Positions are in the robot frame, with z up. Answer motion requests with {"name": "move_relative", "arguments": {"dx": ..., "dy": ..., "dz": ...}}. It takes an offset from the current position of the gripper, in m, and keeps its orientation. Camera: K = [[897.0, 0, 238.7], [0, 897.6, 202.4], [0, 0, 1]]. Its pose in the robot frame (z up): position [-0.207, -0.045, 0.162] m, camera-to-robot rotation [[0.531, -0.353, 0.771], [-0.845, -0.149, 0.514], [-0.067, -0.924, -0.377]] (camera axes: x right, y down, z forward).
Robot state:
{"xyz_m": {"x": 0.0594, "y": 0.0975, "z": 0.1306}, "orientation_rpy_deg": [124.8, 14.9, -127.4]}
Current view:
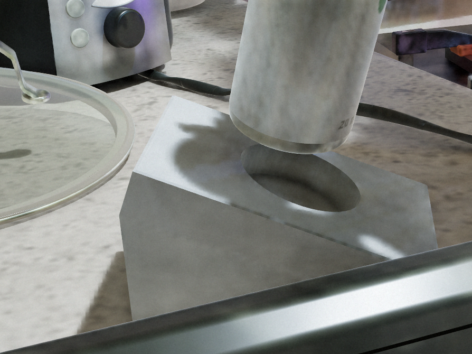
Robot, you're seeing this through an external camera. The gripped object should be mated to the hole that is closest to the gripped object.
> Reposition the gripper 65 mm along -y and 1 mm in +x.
{"name": "move_relative", "arguments": {"dx": 0.0010, "dy": -0.0650, "dz": 0.0000}}
